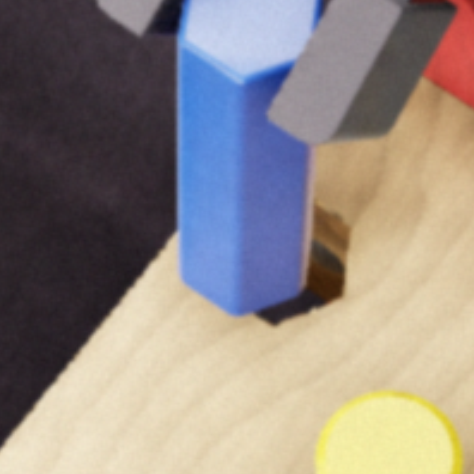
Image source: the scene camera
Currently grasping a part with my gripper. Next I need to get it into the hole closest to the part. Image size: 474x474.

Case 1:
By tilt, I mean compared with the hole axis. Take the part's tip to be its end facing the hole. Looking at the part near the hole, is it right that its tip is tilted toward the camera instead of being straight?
Yes

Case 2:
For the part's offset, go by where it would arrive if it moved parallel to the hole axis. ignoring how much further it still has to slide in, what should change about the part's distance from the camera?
make it farther

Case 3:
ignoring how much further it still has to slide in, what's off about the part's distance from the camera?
it's too close

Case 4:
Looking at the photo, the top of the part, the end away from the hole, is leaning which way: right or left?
right
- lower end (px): (245, 258)
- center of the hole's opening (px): (281, 253)
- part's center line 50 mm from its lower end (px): (250, 35)
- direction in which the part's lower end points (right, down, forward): [-0.02, 0.52, 0.86]
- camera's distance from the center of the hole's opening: 50.7 cm
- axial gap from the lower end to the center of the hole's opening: 2.2 mm
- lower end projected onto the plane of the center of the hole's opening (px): (245, 265)
